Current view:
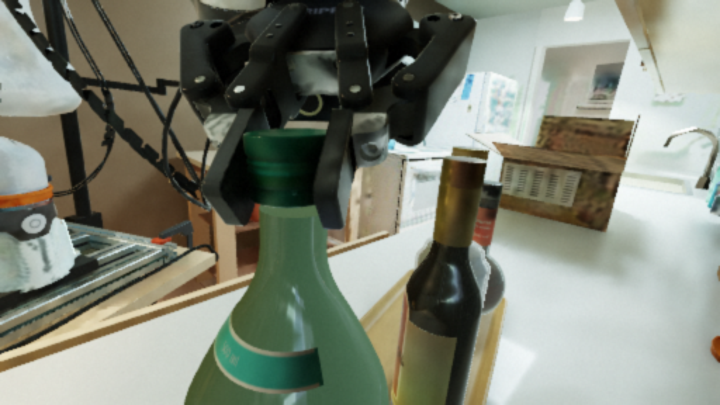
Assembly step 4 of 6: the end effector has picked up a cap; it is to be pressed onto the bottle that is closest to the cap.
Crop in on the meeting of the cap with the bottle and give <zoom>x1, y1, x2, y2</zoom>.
<zoom>200, 90, 350, 240</zoom>
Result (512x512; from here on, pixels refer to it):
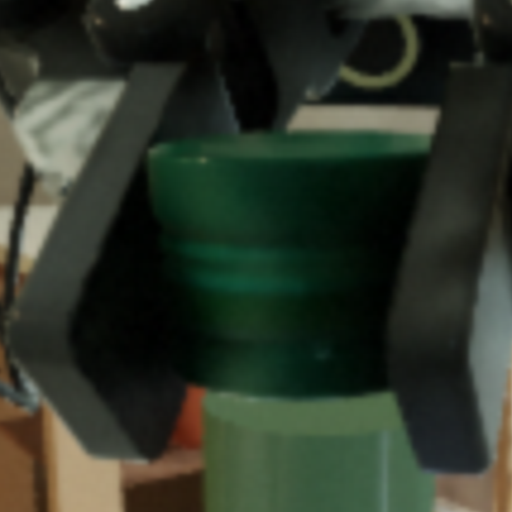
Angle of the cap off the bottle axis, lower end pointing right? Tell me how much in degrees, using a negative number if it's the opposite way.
4
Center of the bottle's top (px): (322, 398)
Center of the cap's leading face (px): (322, 359)
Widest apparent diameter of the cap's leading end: 295 px
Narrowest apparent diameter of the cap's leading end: 81 px
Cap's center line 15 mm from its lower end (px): (313, 221)
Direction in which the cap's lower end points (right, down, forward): [0.00, 0.95, 0.30]
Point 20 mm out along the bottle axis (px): (325, 215)
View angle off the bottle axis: 73 deg
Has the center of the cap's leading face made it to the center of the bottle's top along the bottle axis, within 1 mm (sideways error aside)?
No
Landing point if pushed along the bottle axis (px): (321, 398)
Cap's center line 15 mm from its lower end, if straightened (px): (324, 221)
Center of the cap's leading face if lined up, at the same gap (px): (323, 359)
